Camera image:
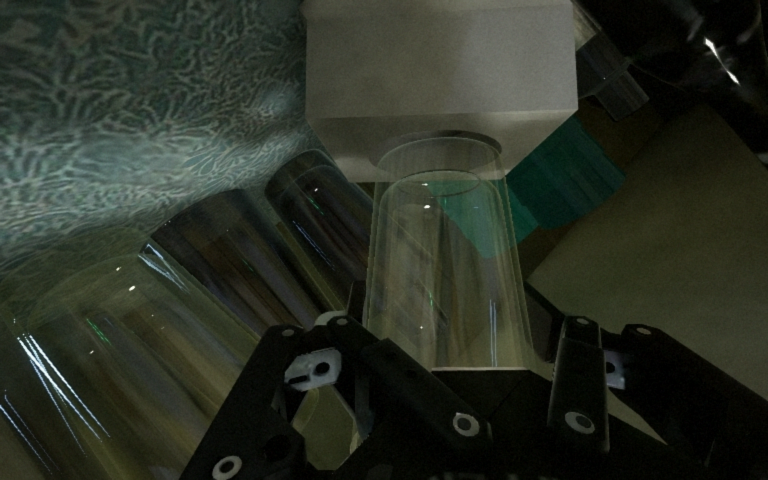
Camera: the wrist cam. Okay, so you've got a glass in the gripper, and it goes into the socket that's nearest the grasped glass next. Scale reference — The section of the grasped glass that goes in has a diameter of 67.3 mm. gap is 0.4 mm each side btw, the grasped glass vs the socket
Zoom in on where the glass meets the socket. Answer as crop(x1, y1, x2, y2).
crop(310, 70, 630, 390)
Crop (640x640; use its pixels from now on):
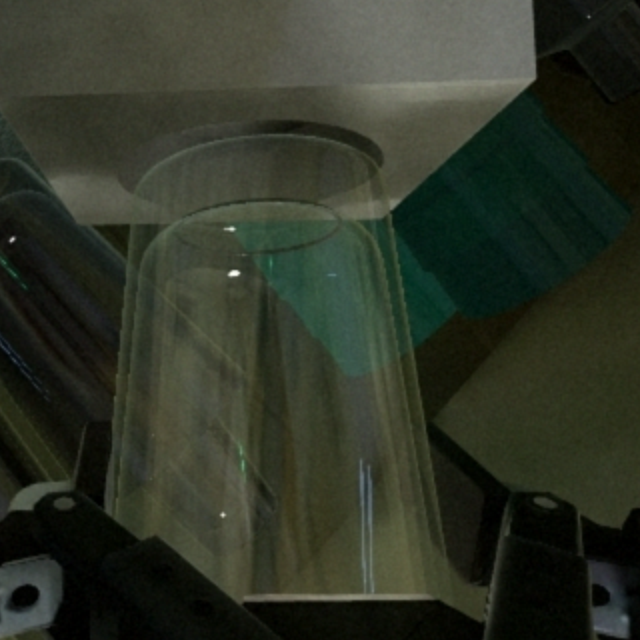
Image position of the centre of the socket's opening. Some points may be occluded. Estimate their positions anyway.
(245, 175)
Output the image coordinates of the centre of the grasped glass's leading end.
(254, 184)
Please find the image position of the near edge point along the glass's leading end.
(254, 130)
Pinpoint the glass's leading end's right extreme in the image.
(375, 176)
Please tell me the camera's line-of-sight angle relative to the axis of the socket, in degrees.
71 degrees
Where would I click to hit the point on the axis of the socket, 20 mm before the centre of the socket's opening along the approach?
(246, 250)
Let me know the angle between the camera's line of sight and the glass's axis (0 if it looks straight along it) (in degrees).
68 degrees
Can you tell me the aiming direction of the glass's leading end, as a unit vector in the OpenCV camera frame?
[-0.01, -0.99, 0.15]
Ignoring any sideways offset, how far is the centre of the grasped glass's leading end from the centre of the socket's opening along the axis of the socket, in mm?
2.5 mm
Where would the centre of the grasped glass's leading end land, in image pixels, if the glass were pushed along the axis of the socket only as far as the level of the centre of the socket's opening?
(254, 175)
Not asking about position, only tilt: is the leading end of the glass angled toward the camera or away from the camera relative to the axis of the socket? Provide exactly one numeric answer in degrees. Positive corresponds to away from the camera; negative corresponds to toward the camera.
4
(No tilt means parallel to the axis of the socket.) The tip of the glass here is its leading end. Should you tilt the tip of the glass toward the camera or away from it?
toward
